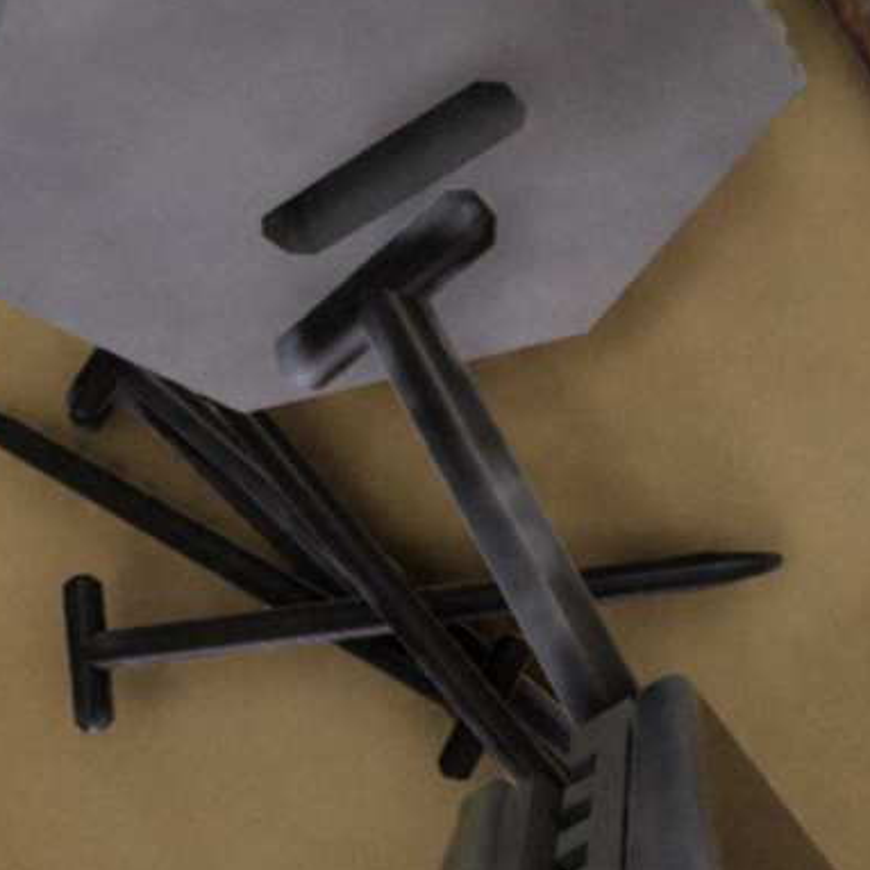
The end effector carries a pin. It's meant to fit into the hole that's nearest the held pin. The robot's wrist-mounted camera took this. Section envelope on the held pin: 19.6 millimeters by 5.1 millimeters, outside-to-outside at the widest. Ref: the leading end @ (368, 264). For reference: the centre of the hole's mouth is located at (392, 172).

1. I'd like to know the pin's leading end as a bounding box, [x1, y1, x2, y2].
[256, 169, 486, 347]

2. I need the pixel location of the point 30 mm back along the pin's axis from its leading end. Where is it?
(571, 641)

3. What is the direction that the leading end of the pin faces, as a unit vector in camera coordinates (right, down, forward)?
[-0.48, -0.86, 0.19]

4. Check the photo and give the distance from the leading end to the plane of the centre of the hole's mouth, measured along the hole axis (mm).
6.9 mm

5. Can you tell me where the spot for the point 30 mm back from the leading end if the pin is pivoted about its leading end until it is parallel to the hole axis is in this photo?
(484, 657)

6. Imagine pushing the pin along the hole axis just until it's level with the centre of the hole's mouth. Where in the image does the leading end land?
(345, 186)

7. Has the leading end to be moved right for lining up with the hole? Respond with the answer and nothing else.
yes

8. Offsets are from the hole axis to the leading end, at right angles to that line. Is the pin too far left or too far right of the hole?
left

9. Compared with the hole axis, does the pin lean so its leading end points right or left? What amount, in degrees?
left, 11°

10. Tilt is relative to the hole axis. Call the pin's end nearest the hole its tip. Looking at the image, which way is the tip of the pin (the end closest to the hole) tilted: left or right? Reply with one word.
left

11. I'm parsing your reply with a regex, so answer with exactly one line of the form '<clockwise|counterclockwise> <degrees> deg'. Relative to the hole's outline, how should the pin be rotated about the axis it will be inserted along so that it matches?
clockwise 9 deg

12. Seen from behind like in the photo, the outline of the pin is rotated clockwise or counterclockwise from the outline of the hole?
counterclockwise

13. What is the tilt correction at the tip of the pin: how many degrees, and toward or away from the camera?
9° away from the camera

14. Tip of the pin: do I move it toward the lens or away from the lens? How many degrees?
Away from the lens, 9°

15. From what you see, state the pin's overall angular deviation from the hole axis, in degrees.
14°
